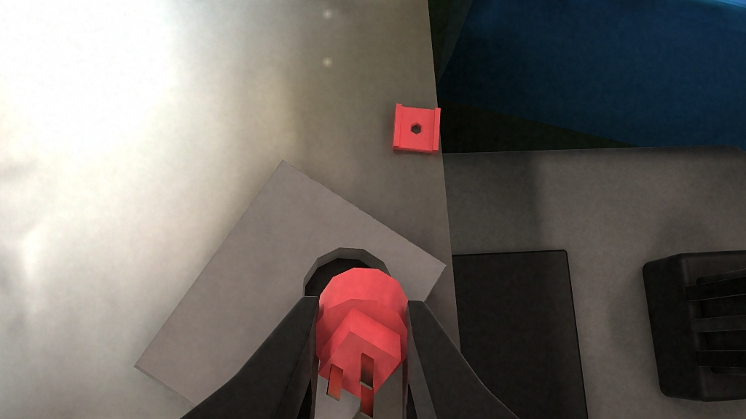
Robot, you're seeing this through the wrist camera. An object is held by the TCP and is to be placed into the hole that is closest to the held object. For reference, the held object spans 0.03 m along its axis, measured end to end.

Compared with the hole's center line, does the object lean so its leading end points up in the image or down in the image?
Up

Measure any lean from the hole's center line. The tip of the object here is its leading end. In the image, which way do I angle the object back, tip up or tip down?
Tip down

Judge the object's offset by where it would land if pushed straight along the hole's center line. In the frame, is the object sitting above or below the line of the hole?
Below

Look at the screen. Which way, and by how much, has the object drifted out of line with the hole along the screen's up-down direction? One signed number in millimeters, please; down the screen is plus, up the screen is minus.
+4.5 mm

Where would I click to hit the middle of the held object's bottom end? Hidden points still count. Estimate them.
(363, 305)

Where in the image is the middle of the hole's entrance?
(348, 293)

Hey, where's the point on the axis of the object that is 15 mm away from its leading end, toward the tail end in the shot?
(360, 346)

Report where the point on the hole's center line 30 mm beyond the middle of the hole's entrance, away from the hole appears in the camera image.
(356, 278)

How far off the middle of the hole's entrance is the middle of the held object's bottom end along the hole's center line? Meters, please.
Can't tell exactly from nearly end-on: probably 0.0110 to 0.0270 m. A look from the side would settle it.

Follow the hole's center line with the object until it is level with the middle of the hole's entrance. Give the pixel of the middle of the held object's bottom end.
(356, 313)

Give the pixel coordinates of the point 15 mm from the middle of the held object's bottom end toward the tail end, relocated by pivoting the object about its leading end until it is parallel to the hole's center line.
(370, 299)
